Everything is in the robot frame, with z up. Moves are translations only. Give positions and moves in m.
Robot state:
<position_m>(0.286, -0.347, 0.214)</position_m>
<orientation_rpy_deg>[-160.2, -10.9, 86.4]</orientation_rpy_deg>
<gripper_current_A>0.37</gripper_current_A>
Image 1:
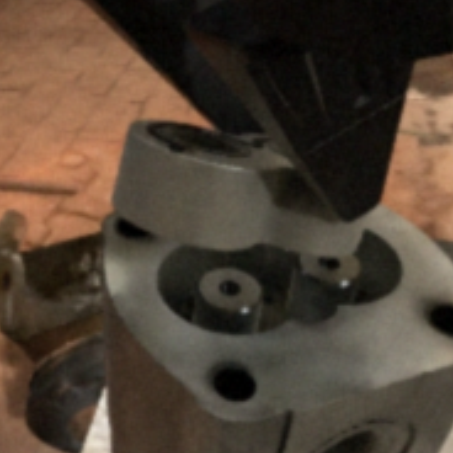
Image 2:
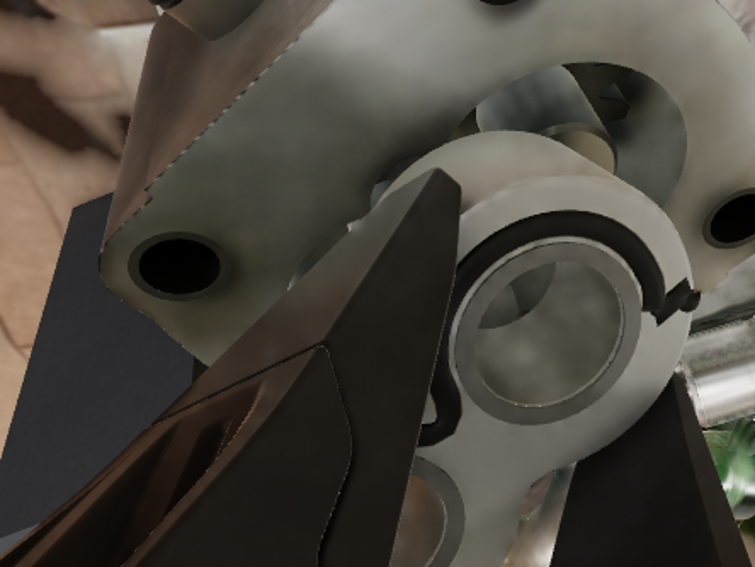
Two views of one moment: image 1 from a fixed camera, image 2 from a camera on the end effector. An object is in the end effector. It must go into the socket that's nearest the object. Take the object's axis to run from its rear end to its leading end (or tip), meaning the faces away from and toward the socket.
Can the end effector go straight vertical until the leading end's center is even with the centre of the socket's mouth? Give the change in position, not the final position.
(0.000, 0.000, -0.016)
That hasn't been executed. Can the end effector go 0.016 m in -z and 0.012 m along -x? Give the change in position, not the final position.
(-0.012, 0.000, -0.016)
